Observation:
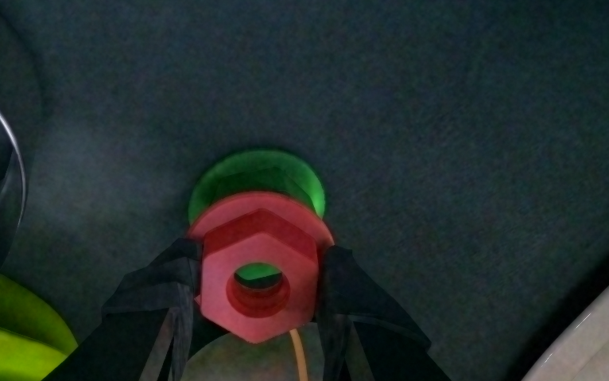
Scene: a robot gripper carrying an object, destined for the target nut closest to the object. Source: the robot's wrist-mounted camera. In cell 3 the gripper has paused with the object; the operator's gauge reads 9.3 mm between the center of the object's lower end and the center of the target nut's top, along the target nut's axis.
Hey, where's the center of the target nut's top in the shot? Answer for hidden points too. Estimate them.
(265, 237)
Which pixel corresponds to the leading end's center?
(258, 260)
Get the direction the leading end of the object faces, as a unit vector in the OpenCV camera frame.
[0.04, -0.43, 0.90]
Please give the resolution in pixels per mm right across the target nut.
4.3
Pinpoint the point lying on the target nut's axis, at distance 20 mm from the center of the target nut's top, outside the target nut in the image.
(280, 293)
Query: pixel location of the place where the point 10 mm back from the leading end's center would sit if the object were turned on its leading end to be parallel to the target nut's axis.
(265, 289)
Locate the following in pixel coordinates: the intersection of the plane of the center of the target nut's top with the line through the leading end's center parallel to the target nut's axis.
(252, 235)
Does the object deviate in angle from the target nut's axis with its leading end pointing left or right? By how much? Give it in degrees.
6.3° right
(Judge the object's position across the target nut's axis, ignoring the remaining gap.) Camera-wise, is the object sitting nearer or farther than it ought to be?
nearer
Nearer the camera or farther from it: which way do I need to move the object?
Farther from it.
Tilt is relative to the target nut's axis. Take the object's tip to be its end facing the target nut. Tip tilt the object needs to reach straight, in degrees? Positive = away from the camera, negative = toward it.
-12.1°
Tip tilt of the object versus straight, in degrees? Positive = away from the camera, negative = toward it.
+12.1°
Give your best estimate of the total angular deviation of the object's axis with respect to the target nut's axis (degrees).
13.6
